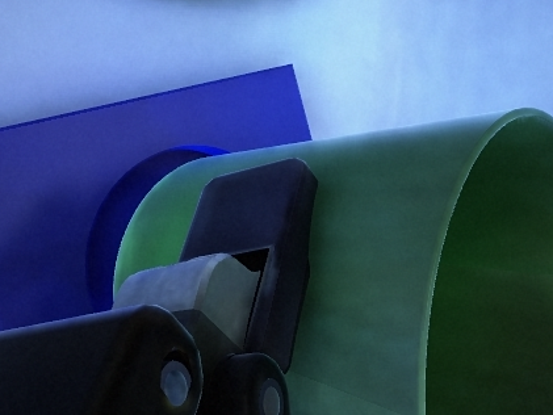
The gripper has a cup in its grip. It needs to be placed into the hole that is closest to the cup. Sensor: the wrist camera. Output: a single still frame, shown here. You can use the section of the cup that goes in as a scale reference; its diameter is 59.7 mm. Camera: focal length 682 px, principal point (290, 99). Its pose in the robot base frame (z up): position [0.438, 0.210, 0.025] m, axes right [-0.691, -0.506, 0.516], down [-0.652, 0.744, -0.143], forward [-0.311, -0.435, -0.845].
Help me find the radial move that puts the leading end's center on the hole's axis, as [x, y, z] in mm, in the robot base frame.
[-2.4, -5.1, 0.0]
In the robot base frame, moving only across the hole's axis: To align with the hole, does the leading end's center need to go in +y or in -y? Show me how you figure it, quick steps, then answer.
Move down in the image ≈ -3.4 mm, along [-0.45, 0.89, 0.00]
Move away from the camera ≈ 4.5 mm, along [-0.89, -0.45, 0.00]
y: -3.4 × 0.89 + 4.5 × -0.45 = -5.1 mm
Answer: -y
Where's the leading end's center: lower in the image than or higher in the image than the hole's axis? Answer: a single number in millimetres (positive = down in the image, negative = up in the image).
3.4
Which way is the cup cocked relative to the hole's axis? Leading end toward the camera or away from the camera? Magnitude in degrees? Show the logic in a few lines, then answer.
Leading end at (205, 270)
50 mm back along its center line: (371, 302)
If it were straight, that would be at (314, 287)
The difference has a component of 66.4 px away from the camera
At about 4.16 px/mm, that's 66.4 / 4.16 = 16.0 mm
Its back end leans asin(16.0 / 50) = 19° that way, so its leading end points toward the camera
Answer: toward, 19°
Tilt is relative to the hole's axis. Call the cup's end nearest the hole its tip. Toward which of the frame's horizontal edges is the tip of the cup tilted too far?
Toward the top edge
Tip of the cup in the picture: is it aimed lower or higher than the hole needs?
higher
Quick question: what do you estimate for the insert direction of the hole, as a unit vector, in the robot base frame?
[0.00, 0.00, -1.00]
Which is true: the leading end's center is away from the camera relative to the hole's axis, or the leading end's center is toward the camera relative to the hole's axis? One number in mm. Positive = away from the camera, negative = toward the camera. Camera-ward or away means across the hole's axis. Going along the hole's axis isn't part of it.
-4.5
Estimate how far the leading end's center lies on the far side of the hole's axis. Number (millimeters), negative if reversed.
-4.5
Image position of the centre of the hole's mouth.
(197, 255)
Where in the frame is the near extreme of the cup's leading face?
(112, 258)
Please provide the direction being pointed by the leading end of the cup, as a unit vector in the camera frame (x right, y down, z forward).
[-0.75, 0.03, 0.66]
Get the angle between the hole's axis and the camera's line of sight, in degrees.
24°
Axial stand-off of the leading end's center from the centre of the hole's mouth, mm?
16.9 mm
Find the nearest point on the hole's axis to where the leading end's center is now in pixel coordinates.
(223, 258)
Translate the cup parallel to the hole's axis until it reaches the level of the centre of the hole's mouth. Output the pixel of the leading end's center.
(180, 265)
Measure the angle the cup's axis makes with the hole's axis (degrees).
19°
